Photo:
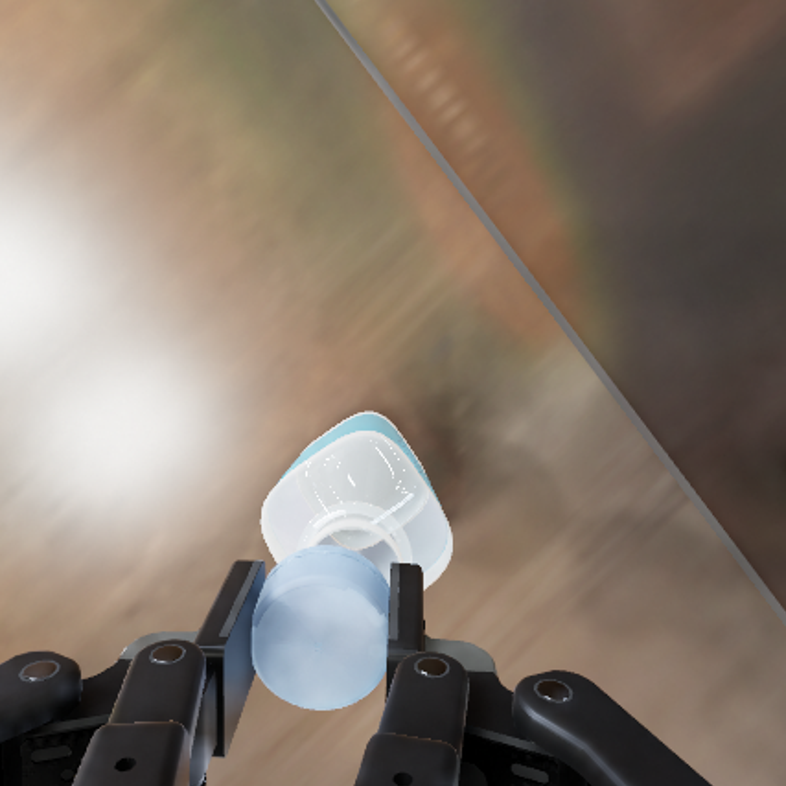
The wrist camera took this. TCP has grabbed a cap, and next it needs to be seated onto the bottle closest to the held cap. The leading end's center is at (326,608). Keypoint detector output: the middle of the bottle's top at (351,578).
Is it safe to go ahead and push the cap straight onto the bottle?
Not yet. Tilt the cap's rear end 9° closer to the camera, pivoting on its leading end. Shift the cap 0.49 cm right and 0.23 cm closer to the camera. Then slide it straight on.

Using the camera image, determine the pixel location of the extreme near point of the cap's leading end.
(336,544)

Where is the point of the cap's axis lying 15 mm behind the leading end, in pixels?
(319,644)

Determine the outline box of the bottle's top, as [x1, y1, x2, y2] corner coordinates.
[298, 525, 404, 631]

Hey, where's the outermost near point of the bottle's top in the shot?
(359,526)

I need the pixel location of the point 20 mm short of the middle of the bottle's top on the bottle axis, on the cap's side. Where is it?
(348,606)

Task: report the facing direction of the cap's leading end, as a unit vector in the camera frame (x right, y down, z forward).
[0.03, -0.15, 0.99]

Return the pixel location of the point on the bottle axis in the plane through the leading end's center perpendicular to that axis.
(349,601)

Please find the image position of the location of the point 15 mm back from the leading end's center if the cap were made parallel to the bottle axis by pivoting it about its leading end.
(321,633)

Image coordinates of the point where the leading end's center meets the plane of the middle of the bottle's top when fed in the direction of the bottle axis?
(331,584)
